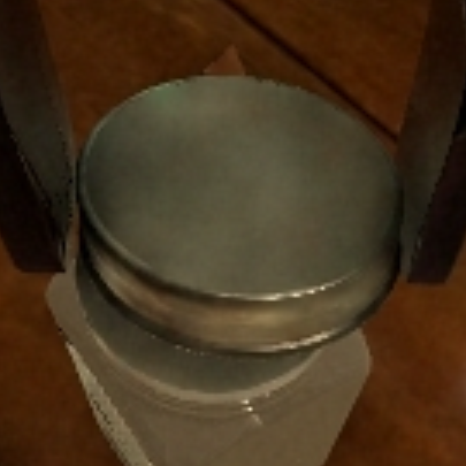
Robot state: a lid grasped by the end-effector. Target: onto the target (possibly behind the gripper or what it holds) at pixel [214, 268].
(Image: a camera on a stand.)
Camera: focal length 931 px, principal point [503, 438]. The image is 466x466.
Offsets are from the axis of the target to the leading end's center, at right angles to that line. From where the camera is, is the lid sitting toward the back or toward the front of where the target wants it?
back

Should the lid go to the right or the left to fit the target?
It should go to the left.

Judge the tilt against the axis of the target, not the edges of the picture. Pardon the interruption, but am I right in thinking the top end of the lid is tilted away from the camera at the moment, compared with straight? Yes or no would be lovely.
Yes

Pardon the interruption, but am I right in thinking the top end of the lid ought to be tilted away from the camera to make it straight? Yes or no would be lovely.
No
